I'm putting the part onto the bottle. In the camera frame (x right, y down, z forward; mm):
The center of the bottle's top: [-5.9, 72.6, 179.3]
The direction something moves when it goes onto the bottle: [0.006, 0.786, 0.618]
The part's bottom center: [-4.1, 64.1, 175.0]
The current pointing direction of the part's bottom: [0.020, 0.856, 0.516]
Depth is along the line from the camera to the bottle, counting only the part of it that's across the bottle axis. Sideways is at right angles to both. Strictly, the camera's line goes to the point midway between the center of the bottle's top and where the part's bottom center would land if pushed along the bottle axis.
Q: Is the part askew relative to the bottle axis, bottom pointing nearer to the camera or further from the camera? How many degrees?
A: Nearer, 7°

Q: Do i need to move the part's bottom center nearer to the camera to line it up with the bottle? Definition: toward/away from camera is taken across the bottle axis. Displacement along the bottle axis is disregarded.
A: Yes

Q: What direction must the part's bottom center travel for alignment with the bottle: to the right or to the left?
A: Left
